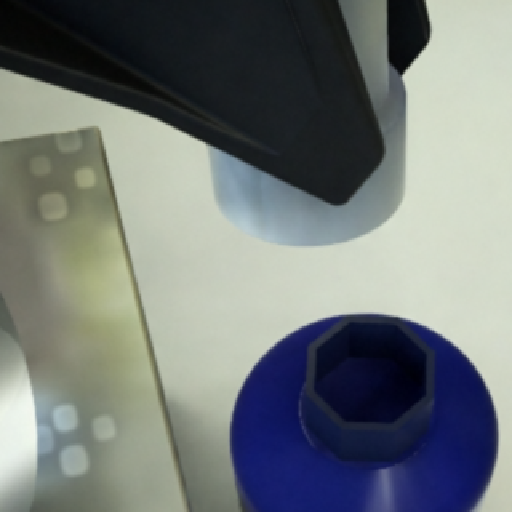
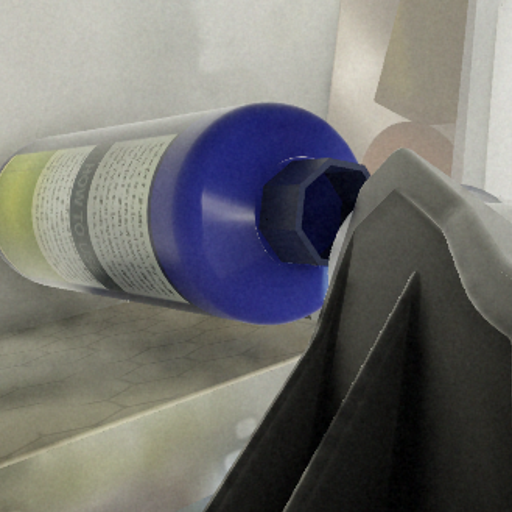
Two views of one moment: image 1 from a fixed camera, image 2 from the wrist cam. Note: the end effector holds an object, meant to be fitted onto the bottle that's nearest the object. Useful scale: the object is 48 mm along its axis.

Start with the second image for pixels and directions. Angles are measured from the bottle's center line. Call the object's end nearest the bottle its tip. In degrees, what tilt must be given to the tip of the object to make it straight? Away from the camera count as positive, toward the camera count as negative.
-16°

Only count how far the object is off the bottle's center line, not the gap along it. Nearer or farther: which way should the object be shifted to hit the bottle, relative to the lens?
Farther

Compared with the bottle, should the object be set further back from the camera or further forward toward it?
Further back

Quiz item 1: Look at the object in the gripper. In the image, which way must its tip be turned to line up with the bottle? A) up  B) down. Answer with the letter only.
B

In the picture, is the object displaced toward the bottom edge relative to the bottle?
Yes

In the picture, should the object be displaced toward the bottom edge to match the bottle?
No

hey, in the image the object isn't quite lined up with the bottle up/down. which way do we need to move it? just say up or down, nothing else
up
